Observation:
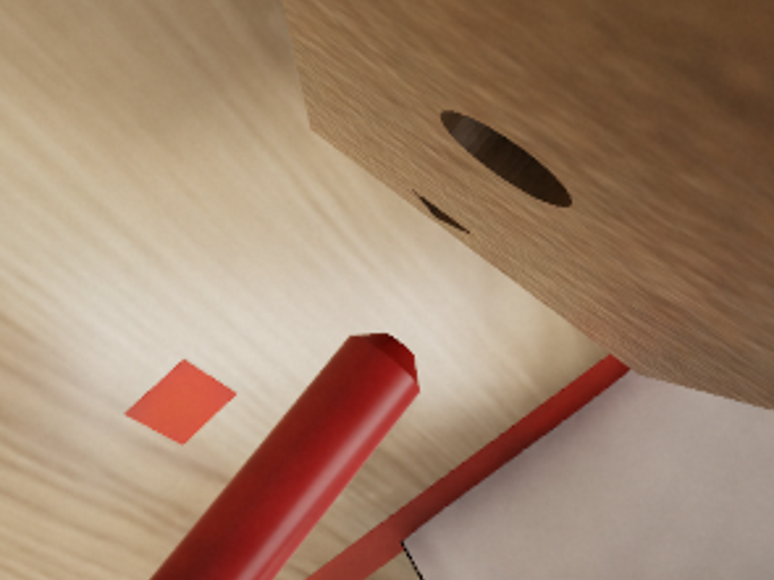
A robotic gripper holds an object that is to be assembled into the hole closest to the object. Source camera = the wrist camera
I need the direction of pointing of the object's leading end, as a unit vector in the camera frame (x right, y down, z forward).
[0.65, -0.73, 0.21]
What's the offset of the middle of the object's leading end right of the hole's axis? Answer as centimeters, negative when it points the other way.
0.27
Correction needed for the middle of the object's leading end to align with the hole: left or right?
left
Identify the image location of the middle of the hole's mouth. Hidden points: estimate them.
(504, 159)
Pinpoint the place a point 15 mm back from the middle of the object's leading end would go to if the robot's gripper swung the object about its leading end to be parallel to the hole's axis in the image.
(296, 475)
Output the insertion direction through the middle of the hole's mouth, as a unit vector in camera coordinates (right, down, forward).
[0.61, -0.79, -0.02]
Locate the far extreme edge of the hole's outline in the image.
(494, 173)
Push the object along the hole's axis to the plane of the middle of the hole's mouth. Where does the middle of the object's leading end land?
(520, 190)
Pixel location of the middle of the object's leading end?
(398, 345)
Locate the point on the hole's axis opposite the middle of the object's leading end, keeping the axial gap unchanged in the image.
(373, 326)
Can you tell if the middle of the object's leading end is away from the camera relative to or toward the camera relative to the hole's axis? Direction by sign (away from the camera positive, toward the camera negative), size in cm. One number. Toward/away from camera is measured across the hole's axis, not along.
0.60
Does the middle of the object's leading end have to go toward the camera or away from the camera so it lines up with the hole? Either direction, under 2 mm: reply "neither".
toward
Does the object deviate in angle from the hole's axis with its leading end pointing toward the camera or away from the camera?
away
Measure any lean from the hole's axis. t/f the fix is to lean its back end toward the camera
false
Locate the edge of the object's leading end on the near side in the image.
(404, 339)
